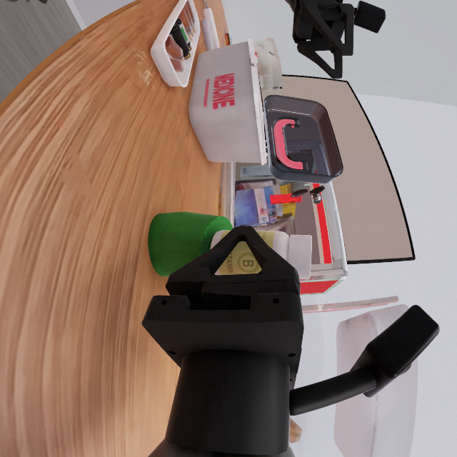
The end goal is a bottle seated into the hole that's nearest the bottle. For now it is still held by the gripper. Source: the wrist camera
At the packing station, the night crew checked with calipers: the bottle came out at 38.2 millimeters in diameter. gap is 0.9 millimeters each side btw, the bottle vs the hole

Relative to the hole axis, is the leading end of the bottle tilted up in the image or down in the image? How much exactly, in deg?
Down, 8°

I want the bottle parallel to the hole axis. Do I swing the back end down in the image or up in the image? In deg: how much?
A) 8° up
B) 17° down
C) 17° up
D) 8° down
D

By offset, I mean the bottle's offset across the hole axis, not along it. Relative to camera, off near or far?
Near

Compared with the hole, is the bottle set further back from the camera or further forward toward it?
Further forward

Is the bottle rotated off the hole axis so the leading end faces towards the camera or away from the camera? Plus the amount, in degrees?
Towards, 6°
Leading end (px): (217, 253)
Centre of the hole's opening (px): (218, 252)
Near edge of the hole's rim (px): (207, 250)
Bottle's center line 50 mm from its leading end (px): (278, 256)
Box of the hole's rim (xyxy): [206, 230, 229, 275]
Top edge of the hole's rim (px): (223, 230)
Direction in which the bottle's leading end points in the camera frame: [-0.94, -0.02, 0.33]
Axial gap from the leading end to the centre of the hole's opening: 4 mm
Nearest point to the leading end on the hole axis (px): (222, 253)
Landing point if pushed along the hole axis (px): (213, 252)
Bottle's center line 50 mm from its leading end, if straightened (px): (276, 264)
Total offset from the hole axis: 10 mm
